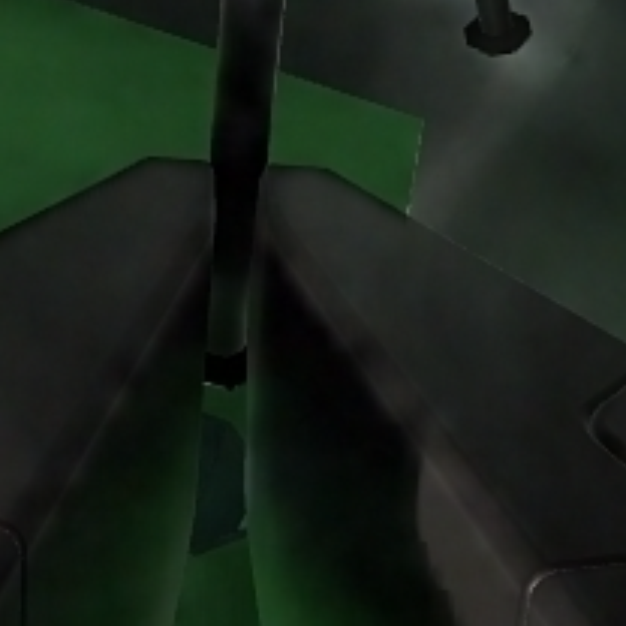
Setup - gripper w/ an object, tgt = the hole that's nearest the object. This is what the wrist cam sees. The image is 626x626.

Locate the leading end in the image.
(221, 349)

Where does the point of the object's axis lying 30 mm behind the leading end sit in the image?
(251, 20)

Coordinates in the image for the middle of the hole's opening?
(180, 473)

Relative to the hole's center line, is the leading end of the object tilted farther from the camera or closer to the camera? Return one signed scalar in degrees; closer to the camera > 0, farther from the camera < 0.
-13

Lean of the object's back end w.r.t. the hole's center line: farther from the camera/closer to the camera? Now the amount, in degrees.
closer, 13°

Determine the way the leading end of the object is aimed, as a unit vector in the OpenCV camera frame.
[0.00, 0.73, 0.68]

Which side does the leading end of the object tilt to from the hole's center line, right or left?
right

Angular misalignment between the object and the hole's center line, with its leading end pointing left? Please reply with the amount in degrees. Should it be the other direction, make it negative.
-8

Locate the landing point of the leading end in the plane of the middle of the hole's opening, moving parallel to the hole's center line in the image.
(176, 472)

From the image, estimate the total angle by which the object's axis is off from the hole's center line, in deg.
15°
